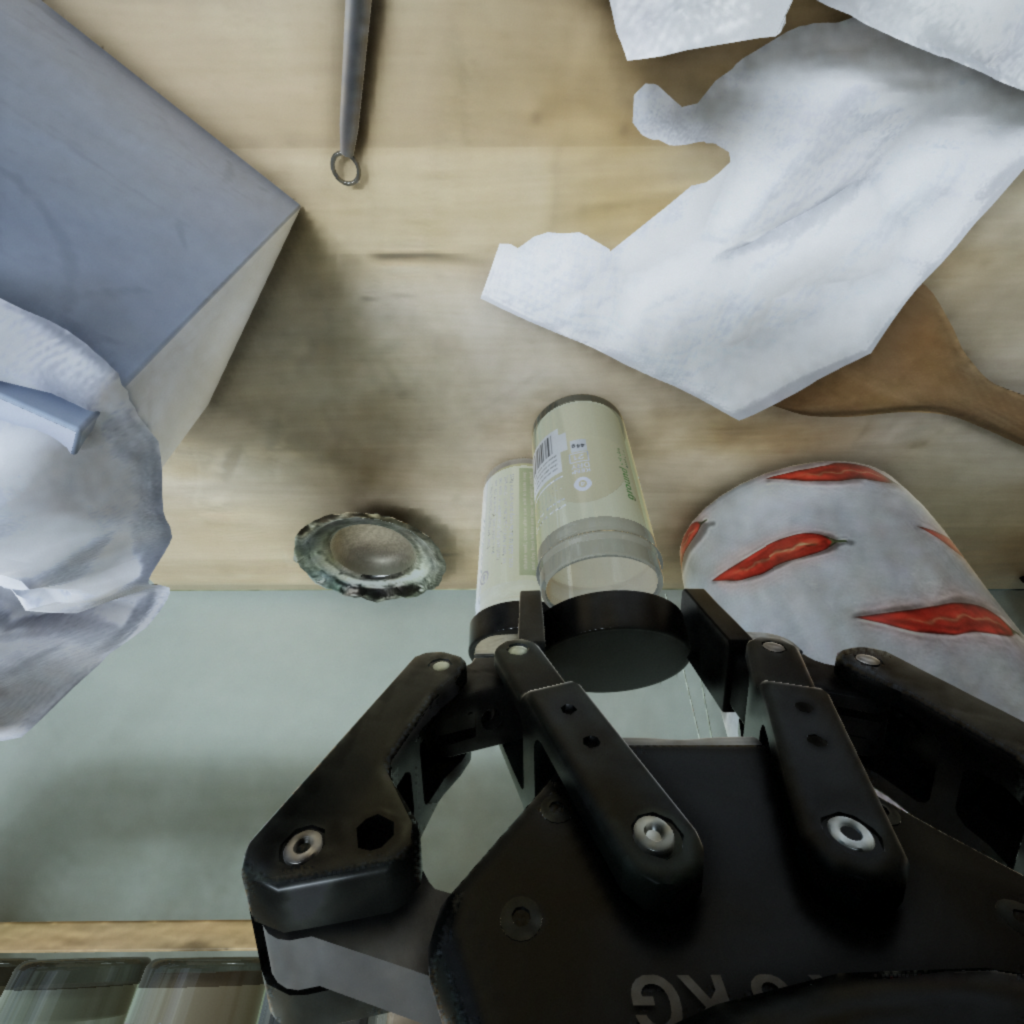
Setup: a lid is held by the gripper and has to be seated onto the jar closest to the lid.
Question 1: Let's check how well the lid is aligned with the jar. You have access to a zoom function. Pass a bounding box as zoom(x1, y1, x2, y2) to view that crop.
zoom(490, 470, 730, 710)
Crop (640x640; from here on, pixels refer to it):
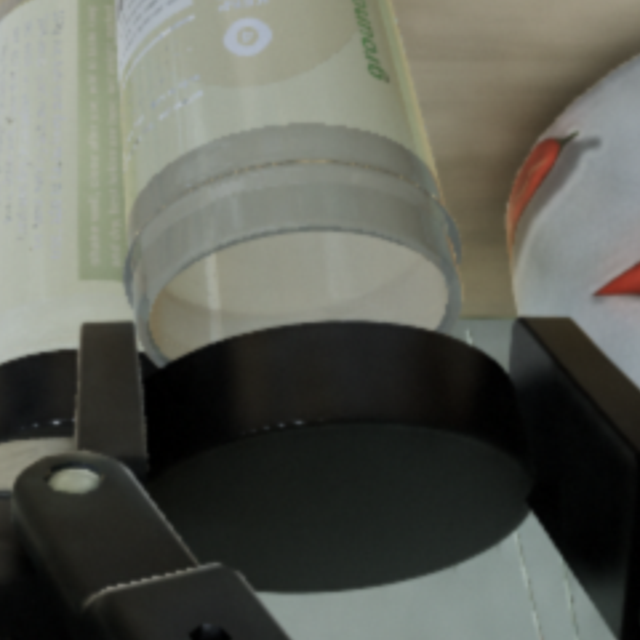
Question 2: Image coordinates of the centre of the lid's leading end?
[311, 425]
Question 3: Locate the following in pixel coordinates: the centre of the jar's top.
[297, 322]
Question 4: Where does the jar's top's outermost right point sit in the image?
[466, 302]
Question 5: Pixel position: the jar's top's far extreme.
[309, 402]
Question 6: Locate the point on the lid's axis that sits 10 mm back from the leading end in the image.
[323, 497]
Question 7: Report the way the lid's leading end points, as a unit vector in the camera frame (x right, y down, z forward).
[-0.01, -0.75, 0.66]
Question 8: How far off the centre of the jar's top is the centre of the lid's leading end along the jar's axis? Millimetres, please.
18.3 mm
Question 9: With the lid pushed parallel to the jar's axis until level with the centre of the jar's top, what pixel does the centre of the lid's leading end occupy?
[294, 307]
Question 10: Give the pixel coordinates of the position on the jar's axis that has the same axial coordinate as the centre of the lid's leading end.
[314, 438]
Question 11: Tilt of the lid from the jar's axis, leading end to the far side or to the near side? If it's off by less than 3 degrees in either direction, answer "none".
none
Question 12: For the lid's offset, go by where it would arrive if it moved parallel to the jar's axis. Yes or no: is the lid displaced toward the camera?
Yes
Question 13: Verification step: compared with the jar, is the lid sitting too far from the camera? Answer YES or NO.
NO
